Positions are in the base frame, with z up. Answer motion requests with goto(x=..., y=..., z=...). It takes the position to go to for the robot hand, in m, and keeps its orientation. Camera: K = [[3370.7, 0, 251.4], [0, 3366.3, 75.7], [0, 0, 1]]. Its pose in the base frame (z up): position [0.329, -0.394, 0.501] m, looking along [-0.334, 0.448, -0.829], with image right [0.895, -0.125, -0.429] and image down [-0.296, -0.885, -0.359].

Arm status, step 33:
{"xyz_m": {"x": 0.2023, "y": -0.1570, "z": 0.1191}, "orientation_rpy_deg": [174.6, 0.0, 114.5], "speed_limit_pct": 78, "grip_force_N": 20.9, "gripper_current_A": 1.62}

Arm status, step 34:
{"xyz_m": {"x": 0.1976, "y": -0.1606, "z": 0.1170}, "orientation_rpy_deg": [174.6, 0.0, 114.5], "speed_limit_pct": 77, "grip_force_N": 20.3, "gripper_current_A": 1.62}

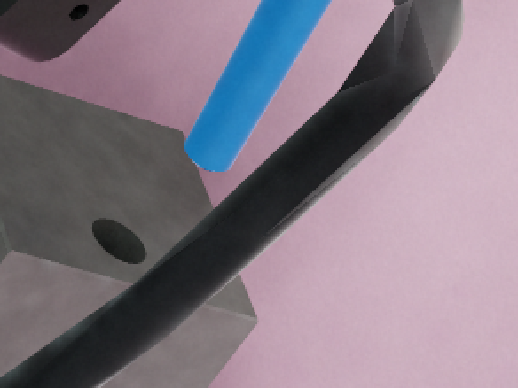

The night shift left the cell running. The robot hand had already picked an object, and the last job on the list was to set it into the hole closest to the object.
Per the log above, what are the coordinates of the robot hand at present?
{"x": 0.1976, "y": -0.1606, "z": 0.1170}
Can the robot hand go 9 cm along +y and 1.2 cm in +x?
goto(x=0.2096, y=-0.0706, z=0.1170)
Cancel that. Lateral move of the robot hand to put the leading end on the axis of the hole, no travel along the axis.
goto(x=0.1962, y=-0.1551, z=0.1148)
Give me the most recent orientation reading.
[174.6, 0.0, 114.5]
